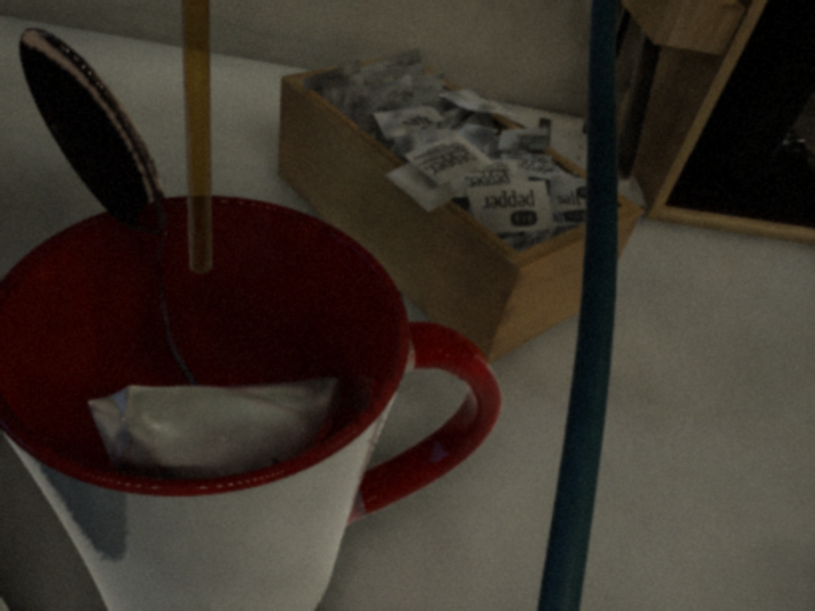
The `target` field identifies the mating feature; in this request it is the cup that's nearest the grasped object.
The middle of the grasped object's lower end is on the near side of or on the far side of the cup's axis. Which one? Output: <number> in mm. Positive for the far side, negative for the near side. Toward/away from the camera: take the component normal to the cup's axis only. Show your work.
Bottom at [201, 268], cup at [210, 310]
Gap along the axis ≈ 7.0 mm
Pushed straight in, it lands at [202, 292]
Its miss has a component of 19.1 px to the far side
Scale that way ≈ 3.08 px/mm
Offset = 19.1 / 3.08 = 6.2 mm
Answer: 6.2
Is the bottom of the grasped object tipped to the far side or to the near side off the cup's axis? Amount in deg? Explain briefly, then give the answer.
Bottom at [201, 268]
30 mm back along its center line: [198, 137]
If it were straight, that would be at [192, 148]
The difference has a component of 13.4 px to the far side
At about 2.76 px/mm, that's 13.4 / 2.76 = 4.9 mm
Its upper end leans asin(4.9 / 30) = 9° that way, so its bottom points to the near side
Answer: Near side, 9 degrees
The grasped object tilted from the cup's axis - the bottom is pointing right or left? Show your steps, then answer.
Bottom at [201, 268]
30 mm back along its center line: [198, 137]
If it were straight, that would be at [192, 148]
The difference has a component of 6.1 px right
At about 5.48 px/mm, that's 6.1 / 5.48 = 1.1 mm
Its upper end leans asin(1.1 / 30) = 2° that way, so its bottom points left
Answer: Left
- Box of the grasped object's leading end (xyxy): [189, 263, 212, 274]
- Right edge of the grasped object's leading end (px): [212, 268]
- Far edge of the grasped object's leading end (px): [200, 263]
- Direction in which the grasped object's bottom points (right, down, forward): [-0.16, 0.82, 0.55]
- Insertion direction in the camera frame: [-0.16, 0.72, 0.68]
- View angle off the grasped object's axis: 58 degrees
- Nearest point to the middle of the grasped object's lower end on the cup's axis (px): [209, 287]
